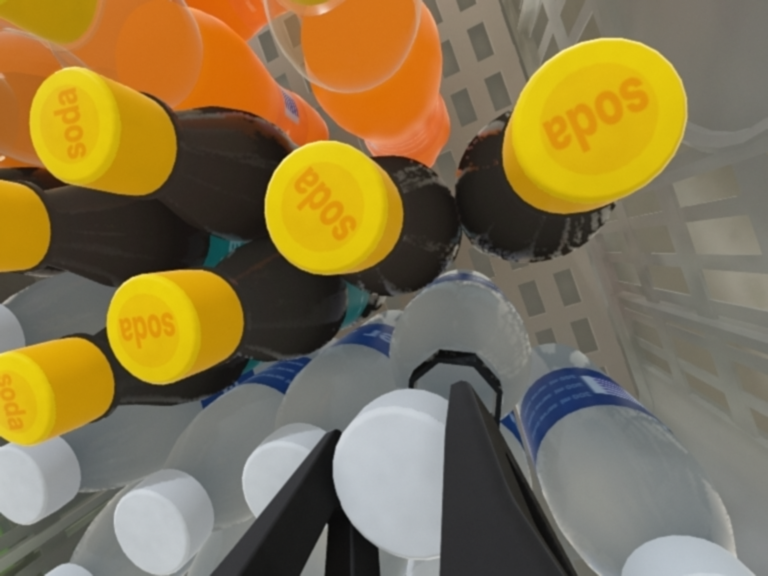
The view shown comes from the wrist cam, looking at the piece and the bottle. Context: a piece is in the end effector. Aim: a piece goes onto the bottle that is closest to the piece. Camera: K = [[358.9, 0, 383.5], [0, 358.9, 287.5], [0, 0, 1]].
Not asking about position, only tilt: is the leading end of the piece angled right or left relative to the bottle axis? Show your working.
Leading end at (416, 455)
10 mm back along its center line: (403, 480)
If it were straight, that would be at (408, 484)
The difference has a component of 5.9 px left
At about 5.27 px/mm, that's 5.9 / 5.27 = 1.1 mm
Its tail end leans asin(1.1 / 10) = 6° that way, so its leading end points right
Answer: right

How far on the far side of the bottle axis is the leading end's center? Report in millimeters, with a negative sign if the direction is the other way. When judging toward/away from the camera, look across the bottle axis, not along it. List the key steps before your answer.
Leading end at (416, 455), bottle at (453, 404)
Gap along the axis ≈ 15.0 mm
Pushed straight on, it lands at (424, 423)
Its miss has a component of 25.7 px away from the camera
Scale that way ≈ 3.69 px/mm
Offset = 25.7 / 3.69 = 7.0 mm
Answer: 7.0

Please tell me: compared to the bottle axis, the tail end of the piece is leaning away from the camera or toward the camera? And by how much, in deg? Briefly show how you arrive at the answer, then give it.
If it were straight, the piece would be seen about 32° from end-on
It's seen about 30° from end-on
Its tail end leans 32 - 30 = 2° toward the camera, so its leading end points away from the camera
Answer: 2 degrees toward

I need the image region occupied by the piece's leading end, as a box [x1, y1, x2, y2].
[354, 387, 486, 523]

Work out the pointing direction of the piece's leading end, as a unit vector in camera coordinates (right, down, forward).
[0.32, -0.04, 0.95]

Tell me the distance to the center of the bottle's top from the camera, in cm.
9.7 cm

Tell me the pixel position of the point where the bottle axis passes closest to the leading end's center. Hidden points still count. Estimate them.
(450, 433)
